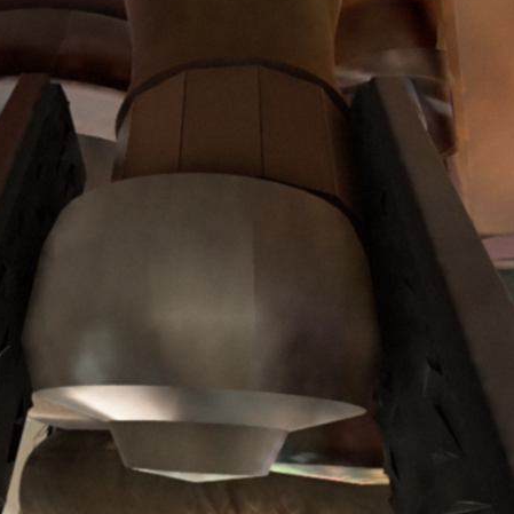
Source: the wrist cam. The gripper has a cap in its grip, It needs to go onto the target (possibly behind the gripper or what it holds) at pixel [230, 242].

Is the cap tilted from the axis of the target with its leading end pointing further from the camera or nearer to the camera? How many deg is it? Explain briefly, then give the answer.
Leading end at (203, 247)
20 mm back along its center line: (197, 408)
If it were straight, that would be at (197, 407)
The difference has a component of 0.4 px further from the camera
At about 0.94 px/mm, that's 0.4 / 0.94 = 0.4 mm
Its back end leans asin(0.4 / 20) = 1° that way, so its leading end points nearer to the camera
Answer: nearer, 1 degree
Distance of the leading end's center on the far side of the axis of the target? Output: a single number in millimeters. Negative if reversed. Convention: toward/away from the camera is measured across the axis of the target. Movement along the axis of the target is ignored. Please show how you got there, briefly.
Leading end at (203, 247), target at (230, 242)
Gap along the axis ≈ 1.7 mm
Pushed straight on, it lands at (203, 236)
Its miss has a component of 5.2 px nearer to the camera
Scale that way ≈ 2.87 px/mm
Offset = 5.2 / 2.87 = 1.8 mm
Answer: -1.8
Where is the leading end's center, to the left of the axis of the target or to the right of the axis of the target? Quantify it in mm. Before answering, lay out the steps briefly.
Leading end at (203, 247), target at (230, 242)
Gap along the axis ≈ 1.7 mm
Pushed straight on, it lands at (203, 236)
Its miss has a component of 27.5 px to the left
Scale that way ≈ 6.99 px/mm
Offset = 27.5 / 6.99 = 3.9 mm
Answer: left, 3.9 mm
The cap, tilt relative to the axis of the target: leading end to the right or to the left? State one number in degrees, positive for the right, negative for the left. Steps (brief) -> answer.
Leading end at (203, 247)
20 mm back along its center line: (197, 408)
If it were straight, that would be at (197, 407)
The difference has a component of 0.5 px to the right
At about 8.56 px/mm, that's 0.5 / 8.56 = 0.1 mm
Its back end leans asin(0.1 / 20) = 0° that way
Answer: 0
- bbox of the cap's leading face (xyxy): [53, 171, 357, 291]
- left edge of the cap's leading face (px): (58, 243)
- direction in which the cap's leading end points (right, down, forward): [0.05, -0.85, 0.53]
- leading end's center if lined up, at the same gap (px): (230, 253)
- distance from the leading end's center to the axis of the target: 4.3 mm
